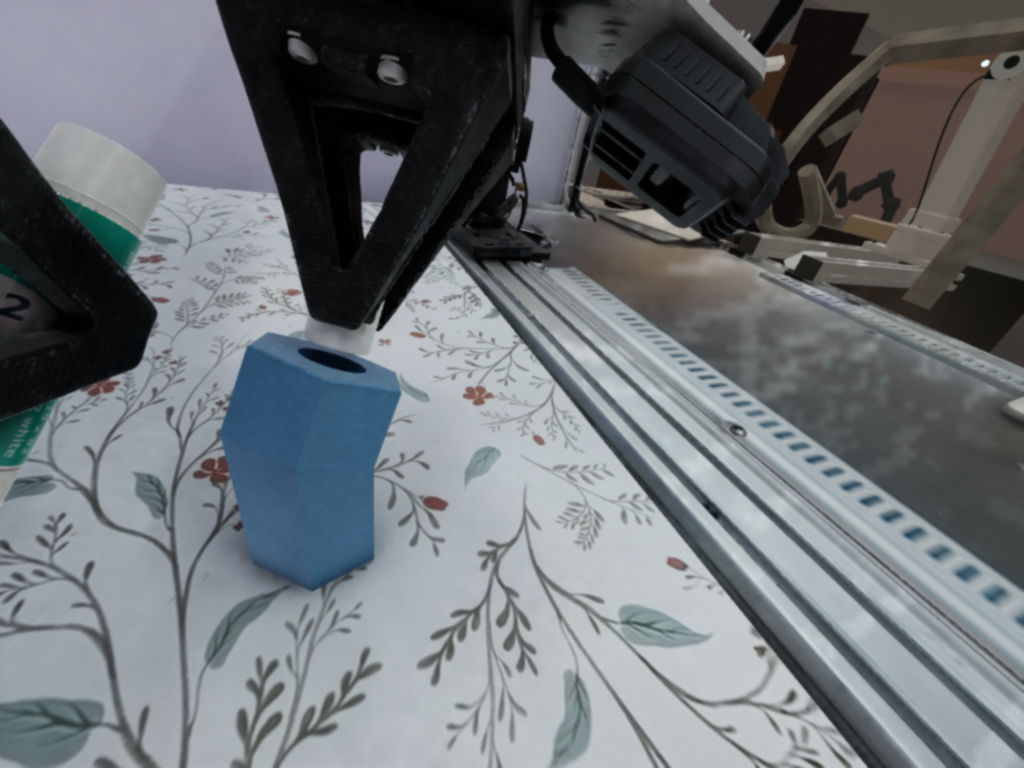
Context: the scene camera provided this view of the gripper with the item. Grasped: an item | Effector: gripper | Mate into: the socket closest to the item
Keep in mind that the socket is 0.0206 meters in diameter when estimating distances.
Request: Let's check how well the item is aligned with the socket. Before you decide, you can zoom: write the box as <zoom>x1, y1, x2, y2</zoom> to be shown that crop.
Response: <zoom>270, 280, 390, 400</zoom>
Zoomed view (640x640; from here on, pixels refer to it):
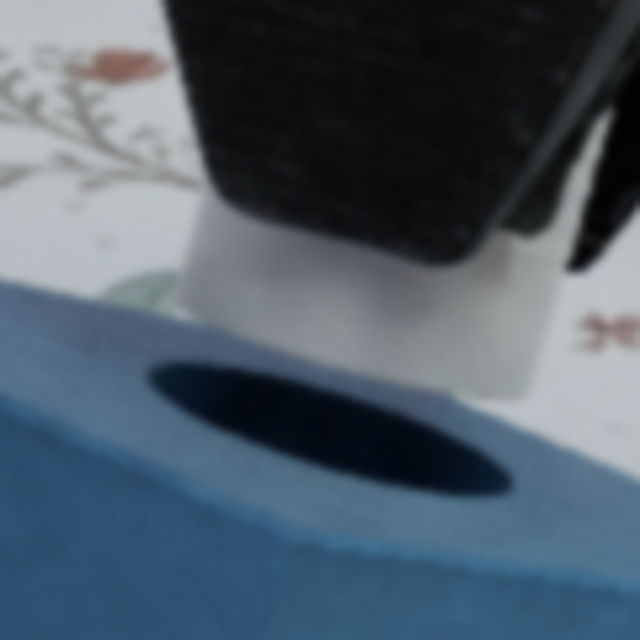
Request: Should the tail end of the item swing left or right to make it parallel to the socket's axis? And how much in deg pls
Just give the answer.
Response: right, 3 degrees
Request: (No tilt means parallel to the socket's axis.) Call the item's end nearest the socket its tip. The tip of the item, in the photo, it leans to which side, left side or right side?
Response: right
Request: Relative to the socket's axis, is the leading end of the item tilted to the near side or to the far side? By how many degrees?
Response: near side, 2 degrees
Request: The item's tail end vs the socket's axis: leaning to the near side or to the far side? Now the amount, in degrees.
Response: far side, 2 degrees
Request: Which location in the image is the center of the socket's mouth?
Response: x=336, y=429
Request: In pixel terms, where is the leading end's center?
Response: x=357, y=347
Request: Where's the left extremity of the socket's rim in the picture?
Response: x=148, y=370
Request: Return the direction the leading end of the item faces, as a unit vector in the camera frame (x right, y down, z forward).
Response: [-0.31, 0.94, 0.12]
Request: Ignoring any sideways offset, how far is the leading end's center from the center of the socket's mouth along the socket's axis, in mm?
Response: 5 mm
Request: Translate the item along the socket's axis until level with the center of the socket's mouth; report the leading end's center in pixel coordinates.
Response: x=330, y=426
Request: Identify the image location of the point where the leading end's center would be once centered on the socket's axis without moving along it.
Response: x=363, y=350
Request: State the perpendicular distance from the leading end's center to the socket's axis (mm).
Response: 0 mm
